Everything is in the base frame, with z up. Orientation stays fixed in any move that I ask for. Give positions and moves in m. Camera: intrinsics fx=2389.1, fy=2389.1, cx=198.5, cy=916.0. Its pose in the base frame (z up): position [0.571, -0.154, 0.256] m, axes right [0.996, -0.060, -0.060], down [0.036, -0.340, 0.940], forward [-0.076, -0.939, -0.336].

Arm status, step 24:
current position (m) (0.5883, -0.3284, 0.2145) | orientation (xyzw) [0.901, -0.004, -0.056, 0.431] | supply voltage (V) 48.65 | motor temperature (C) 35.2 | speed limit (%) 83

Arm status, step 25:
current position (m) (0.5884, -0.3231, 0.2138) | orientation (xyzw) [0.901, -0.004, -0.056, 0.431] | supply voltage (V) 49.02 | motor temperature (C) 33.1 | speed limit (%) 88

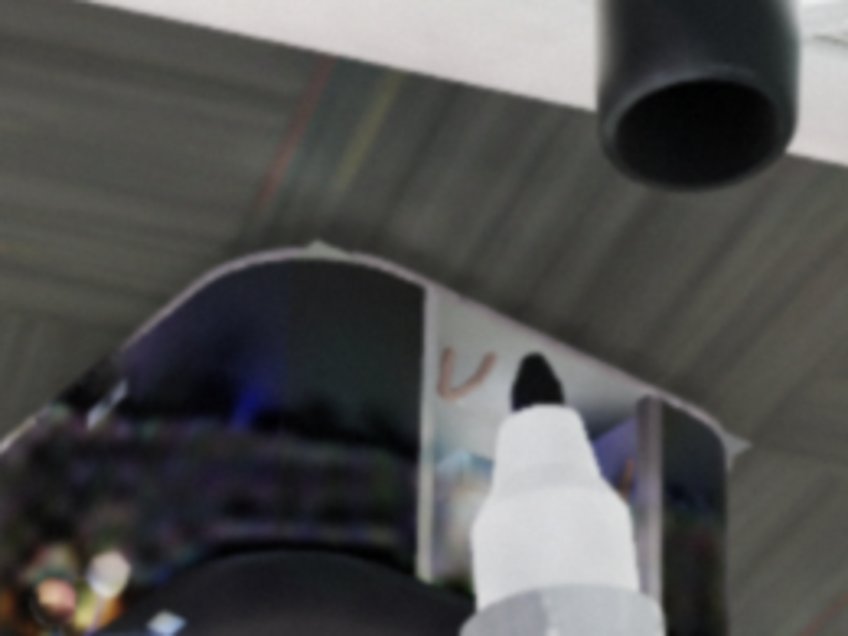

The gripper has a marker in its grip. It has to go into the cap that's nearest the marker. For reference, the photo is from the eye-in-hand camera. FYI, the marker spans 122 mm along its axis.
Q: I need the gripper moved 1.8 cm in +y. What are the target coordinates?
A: (0.5884, -0.3051, 0.2138)

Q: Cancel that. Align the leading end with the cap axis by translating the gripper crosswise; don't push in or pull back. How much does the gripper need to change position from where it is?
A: (0.0129, 0.0034, 0.0000)

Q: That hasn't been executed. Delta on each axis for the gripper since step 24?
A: (0.0001, 0.0053, -0.0007)
